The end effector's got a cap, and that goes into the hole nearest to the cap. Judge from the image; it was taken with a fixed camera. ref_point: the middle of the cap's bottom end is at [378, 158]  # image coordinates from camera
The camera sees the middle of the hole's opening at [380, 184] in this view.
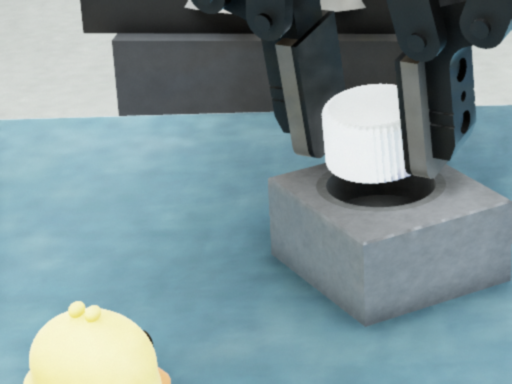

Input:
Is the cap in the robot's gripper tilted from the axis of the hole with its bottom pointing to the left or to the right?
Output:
Right
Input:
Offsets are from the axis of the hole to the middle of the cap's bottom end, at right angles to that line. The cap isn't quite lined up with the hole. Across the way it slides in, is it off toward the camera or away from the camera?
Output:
away
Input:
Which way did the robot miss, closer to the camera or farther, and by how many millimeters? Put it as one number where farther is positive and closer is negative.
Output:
+7.5 mm
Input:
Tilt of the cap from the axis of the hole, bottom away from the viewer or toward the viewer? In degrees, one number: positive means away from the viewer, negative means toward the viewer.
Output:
6
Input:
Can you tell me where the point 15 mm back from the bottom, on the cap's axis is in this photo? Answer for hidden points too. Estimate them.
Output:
[374, 111]
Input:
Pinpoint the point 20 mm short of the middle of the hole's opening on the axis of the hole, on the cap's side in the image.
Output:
[379, 117]
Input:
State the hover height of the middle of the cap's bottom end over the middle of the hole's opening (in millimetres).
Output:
4.8 mm
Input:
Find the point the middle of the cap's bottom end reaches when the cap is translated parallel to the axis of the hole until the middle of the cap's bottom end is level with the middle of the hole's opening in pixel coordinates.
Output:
[378, 173]
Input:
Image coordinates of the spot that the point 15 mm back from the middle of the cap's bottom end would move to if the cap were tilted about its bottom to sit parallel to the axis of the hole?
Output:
[377, 108]
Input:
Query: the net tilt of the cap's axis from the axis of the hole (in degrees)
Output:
7 deg
